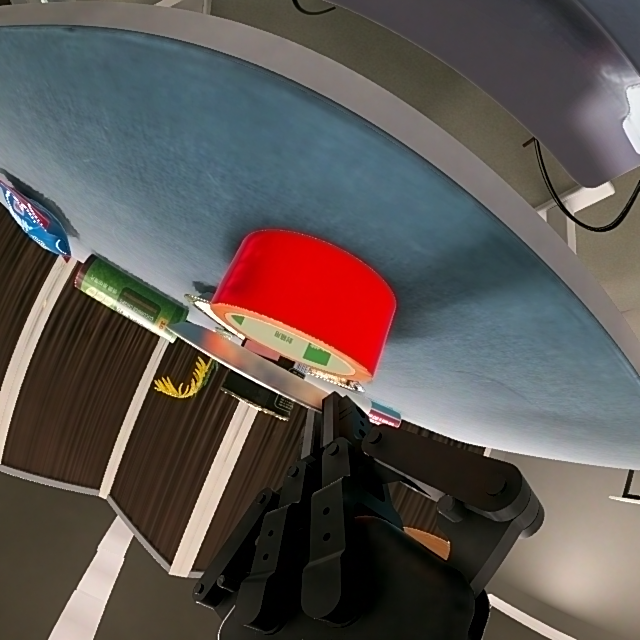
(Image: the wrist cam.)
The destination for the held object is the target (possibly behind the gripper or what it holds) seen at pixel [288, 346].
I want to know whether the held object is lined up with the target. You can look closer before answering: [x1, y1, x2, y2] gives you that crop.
[130, 210, 420, 500]
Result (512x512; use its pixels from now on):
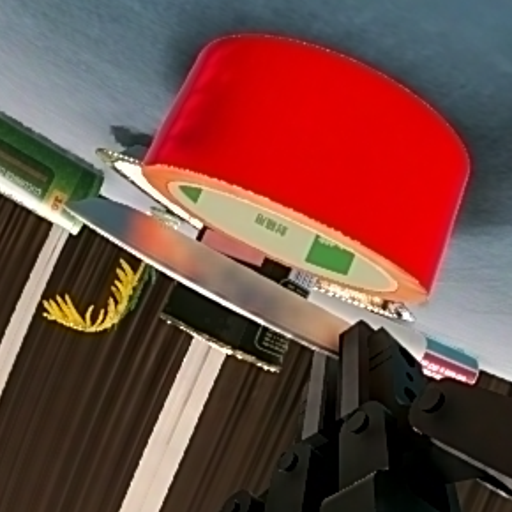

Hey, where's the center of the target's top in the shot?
[279, 241]

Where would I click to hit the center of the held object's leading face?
[249, 272]

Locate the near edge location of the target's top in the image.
[296, 211]

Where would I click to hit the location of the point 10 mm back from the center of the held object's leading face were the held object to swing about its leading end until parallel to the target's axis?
[238, 297]

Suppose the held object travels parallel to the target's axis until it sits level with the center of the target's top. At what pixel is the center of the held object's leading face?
[261, 246]

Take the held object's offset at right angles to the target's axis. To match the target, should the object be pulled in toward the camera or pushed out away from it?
Pulled in

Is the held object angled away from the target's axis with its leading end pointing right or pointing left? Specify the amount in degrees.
Right, 3.7 degrees

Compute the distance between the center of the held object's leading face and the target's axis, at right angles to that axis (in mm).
28.4 mm
